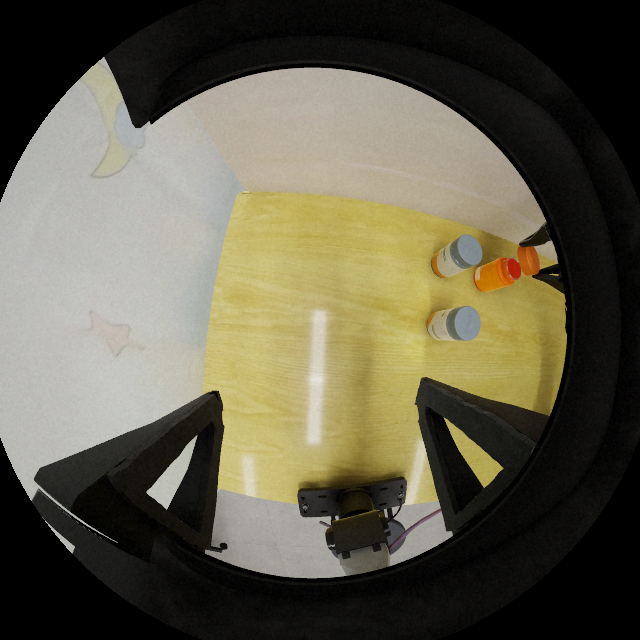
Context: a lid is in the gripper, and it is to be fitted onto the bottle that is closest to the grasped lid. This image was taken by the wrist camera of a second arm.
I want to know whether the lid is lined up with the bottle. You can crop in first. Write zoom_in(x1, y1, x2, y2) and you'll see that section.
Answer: zoom_in(490, 210, 590, 310)
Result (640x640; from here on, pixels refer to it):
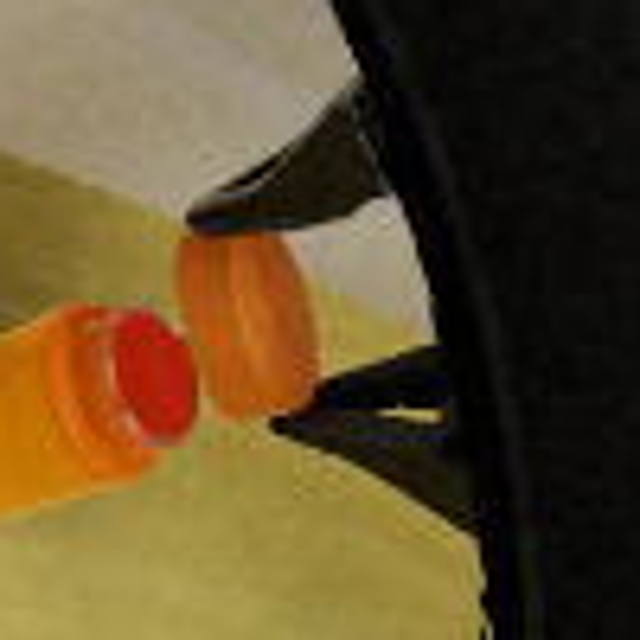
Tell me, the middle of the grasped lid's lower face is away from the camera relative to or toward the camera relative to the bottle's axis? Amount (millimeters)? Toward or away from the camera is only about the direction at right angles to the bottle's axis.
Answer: Unclear from this view: probably between 13.0 mm toward and 0.0 mm. A closer look or another angle would help.
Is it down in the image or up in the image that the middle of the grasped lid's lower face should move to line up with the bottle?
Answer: Down
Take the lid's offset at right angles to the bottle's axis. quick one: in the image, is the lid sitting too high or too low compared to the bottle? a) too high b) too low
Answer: a
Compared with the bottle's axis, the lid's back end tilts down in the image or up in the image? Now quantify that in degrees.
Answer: 5° down
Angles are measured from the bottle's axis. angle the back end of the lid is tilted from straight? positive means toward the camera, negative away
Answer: -11°
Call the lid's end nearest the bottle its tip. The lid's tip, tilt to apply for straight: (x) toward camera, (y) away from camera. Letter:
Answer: y
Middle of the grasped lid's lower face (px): (221, 323)
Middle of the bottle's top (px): (155, 374)
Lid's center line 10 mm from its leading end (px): (252, 315)
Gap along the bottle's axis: 32.0 mm
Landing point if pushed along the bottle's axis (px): (140, 354)
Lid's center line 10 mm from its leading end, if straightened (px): (248, 313)
